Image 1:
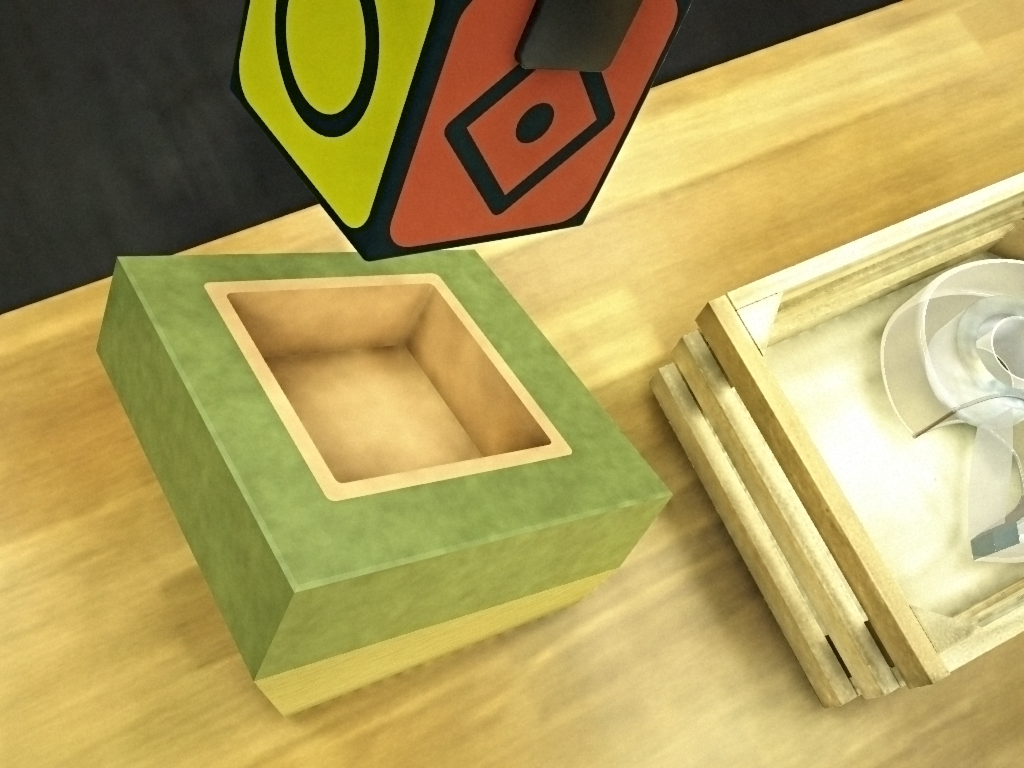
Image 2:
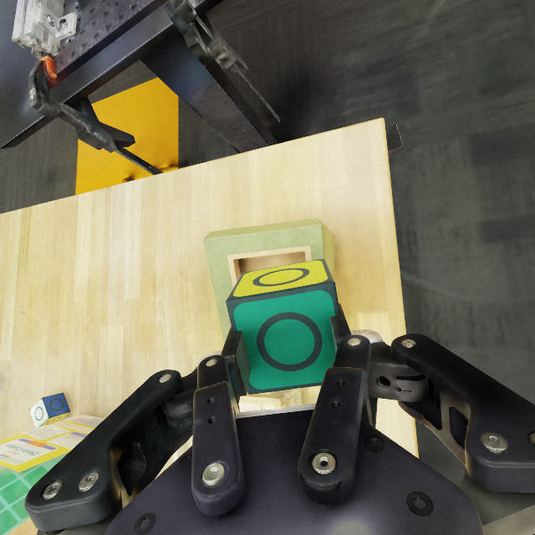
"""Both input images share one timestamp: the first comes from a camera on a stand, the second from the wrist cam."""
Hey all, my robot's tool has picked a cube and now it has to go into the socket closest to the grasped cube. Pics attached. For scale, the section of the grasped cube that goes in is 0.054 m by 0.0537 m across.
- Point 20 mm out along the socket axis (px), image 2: (272, 299)
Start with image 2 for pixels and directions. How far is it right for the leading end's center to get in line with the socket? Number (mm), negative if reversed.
-12.3
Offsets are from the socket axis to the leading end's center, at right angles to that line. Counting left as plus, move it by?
12.3 mm
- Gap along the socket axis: 45.7 mm
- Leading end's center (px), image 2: (290, 304)
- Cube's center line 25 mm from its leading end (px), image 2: (289, 318)
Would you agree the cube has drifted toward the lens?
Yes
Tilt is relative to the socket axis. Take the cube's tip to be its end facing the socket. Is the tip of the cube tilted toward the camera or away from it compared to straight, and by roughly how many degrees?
Away from the camera, 5°
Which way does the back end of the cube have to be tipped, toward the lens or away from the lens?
Away from the lens
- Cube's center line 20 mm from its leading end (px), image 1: (437, 71)
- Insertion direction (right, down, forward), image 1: [-0.40, 0.72, 0.57]
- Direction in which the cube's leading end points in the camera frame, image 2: [0.09, -0.23, 0.97]
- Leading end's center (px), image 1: (409, 160)
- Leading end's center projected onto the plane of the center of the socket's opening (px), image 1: (339, 331)
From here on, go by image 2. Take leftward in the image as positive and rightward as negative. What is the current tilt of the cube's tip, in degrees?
-2°
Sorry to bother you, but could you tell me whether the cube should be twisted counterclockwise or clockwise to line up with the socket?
Clockwise
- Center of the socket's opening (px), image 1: (392, 369)
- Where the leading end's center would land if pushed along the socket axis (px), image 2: (289, 279)
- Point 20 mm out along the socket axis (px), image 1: (423, 300)
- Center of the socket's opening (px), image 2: (273, 288)
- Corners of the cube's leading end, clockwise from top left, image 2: (241, 272), (325, 257), (338, 335), (258, 347)
